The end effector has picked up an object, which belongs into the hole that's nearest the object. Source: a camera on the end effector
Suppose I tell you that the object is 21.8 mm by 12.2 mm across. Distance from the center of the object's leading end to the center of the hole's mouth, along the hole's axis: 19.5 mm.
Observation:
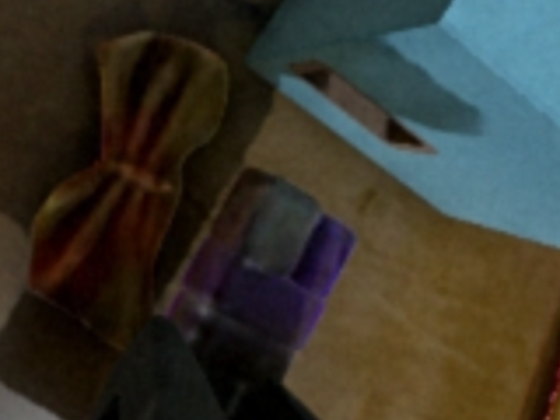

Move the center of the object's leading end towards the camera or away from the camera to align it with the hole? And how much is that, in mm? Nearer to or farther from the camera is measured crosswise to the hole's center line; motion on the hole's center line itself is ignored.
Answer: Can't tell exactly from this view: probably between 2 mm towards and 9 mm away. I'd look again from closer, or from another side.
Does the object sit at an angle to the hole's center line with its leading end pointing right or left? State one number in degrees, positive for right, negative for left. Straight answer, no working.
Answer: -4
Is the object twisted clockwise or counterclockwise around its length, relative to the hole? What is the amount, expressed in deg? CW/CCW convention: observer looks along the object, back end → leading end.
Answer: 12 deg clockwise
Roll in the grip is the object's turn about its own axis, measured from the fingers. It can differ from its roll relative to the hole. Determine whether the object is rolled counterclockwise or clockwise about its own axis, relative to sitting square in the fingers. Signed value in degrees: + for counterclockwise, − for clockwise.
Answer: -11
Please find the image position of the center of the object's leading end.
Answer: [304, 194]
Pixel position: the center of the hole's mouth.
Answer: [359, 108]
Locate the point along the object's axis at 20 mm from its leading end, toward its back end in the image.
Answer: [248, 298]
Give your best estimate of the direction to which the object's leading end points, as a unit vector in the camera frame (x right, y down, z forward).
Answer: [0.49, -0.86, 0.14]
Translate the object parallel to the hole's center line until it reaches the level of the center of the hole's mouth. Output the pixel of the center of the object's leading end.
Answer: [362, 103]
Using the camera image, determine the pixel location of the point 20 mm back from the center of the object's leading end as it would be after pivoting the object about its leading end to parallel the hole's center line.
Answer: [241, 293]
